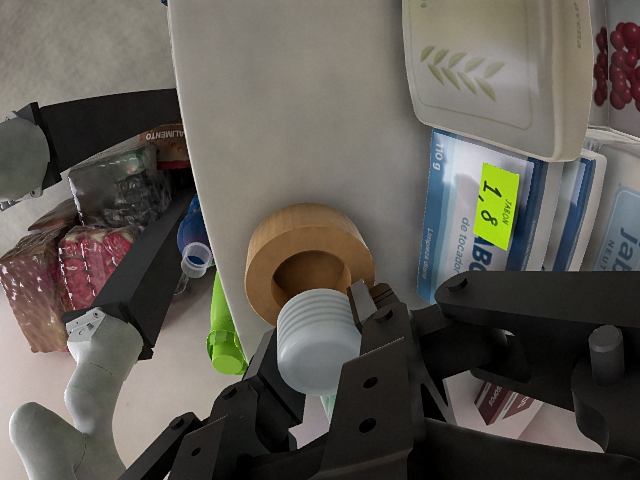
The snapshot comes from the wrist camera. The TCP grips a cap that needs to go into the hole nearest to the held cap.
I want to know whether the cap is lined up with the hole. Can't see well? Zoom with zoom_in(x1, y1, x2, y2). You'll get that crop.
zoom_in(250, 210, 430, 390)
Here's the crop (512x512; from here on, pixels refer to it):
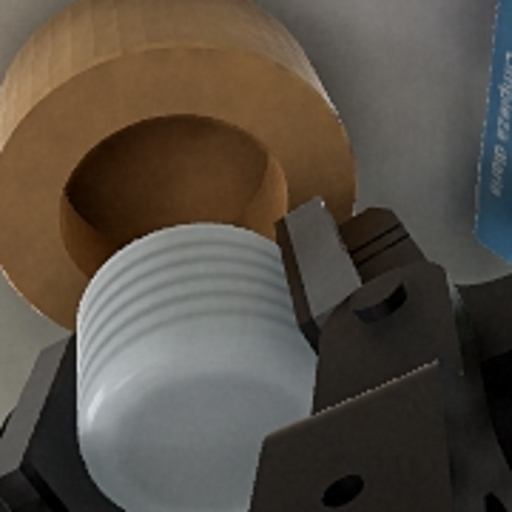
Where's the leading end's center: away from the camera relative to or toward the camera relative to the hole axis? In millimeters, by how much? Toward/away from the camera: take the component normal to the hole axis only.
Away, 7 mm
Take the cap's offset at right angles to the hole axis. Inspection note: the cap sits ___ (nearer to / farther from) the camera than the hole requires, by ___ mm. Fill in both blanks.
Farther from, 7 mm
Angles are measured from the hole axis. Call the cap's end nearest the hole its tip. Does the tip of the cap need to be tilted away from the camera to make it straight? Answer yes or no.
no
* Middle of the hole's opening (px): (174, 216)
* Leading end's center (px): (196, 326)
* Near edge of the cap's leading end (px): (177, 224)
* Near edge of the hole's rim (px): (156, 116)
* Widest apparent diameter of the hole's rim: 231 px
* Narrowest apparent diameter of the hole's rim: 187 px
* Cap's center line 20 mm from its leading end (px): (215, 433)
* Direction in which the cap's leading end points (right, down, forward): [-0.10, -0.36, 0.93]
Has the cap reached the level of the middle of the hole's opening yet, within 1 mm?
No
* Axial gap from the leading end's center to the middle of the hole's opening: 15 mm
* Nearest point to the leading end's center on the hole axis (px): (188, 285)
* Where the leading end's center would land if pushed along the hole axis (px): (183, 256)
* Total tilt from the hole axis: 7°
